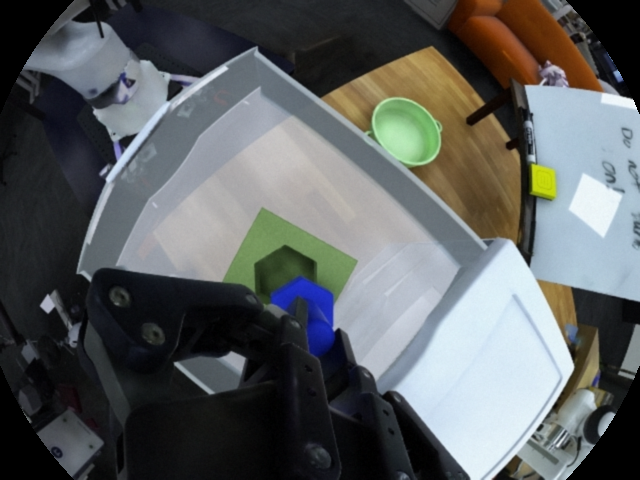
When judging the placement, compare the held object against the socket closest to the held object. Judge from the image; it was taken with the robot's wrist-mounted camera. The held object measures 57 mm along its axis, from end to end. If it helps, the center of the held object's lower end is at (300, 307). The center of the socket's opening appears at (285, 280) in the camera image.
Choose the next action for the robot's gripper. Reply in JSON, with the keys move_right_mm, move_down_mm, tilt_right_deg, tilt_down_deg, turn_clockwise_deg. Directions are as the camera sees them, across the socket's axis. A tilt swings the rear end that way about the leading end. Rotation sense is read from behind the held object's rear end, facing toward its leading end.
{"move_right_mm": -11.0, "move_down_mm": -19.8, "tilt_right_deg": -6, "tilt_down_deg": -3, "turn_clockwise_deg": 0}

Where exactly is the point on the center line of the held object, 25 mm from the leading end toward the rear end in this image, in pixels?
(305, 319)

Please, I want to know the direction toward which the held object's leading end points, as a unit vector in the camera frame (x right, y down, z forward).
[-0.20, -0.03, 0.98]

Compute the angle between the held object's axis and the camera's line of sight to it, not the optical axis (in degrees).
19.4

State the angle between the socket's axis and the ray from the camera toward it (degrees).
8.5

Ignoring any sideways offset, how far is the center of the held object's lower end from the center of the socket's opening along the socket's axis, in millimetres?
Hard to tell when looking along the axis: roughly 0 to 12 mm. A side view would help.

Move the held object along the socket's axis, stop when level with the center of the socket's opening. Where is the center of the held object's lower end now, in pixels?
(300, 306)

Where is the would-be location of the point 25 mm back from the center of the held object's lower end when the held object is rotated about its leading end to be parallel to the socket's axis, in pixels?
(302, 317)
